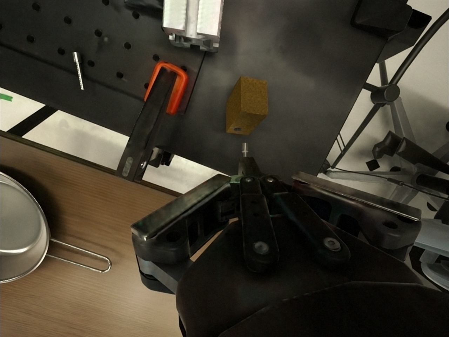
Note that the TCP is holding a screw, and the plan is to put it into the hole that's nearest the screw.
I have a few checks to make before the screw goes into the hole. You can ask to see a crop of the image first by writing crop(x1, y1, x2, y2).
crop(200, 90, 300, 190)
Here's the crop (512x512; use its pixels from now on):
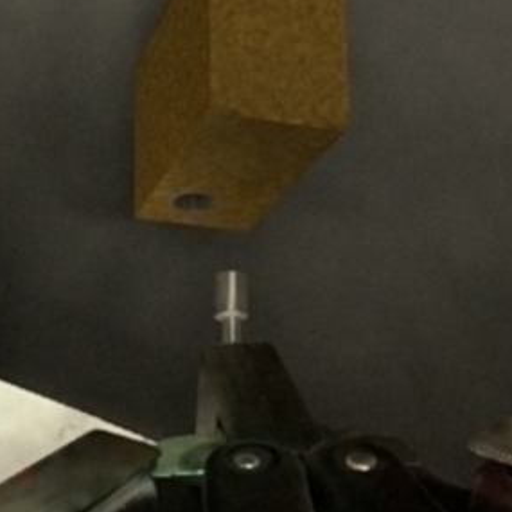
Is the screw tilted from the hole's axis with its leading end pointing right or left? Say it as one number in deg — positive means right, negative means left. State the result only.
0
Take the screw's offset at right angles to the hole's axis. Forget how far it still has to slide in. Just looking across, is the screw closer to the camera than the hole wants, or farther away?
farther away
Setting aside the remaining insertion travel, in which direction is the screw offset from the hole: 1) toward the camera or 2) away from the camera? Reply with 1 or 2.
2
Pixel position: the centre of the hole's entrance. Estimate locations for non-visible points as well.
(193, 202)
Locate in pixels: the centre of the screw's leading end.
(230, 275)
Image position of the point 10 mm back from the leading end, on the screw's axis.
(231, 332)
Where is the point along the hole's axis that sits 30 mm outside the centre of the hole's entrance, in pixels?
(194, 372)
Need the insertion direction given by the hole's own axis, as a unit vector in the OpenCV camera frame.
[0.01, -0.97, 0.23]
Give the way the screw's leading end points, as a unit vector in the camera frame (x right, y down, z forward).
[0.00, -0.97, 0.22]
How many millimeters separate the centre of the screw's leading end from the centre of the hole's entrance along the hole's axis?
12.5 mm
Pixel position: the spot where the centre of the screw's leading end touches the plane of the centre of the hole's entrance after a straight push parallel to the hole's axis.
(229, 206)
